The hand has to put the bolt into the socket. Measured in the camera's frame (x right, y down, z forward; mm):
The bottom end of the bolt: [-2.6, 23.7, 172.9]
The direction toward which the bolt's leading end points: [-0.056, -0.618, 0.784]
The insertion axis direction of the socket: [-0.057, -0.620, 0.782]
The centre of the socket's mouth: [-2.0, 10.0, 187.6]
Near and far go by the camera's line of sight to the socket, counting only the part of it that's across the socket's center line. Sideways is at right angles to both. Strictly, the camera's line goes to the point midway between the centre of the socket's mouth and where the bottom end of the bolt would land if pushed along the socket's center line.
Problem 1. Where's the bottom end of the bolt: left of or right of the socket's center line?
left
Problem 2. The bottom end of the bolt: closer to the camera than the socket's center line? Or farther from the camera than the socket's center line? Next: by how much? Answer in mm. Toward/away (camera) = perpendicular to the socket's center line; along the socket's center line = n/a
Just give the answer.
farther, 2 mm
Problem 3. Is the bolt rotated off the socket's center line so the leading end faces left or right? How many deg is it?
0°
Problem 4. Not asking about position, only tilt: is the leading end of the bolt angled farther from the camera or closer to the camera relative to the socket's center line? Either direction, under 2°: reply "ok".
ok
